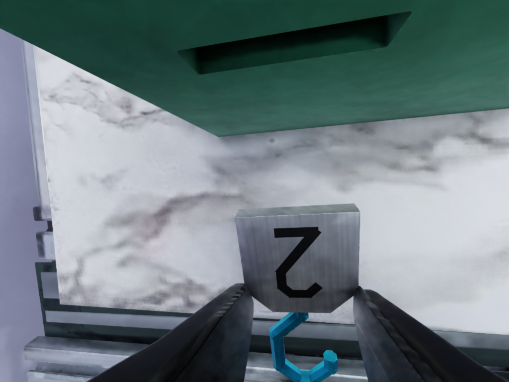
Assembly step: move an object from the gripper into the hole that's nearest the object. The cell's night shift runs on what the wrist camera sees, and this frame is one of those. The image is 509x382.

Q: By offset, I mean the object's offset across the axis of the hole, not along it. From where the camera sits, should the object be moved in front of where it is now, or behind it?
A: in front
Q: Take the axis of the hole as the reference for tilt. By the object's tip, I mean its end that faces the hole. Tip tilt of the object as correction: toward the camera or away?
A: As correction, the tip should be tilted 14.5° away from the camera.
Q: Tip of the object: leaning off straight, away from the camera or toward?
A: Toward
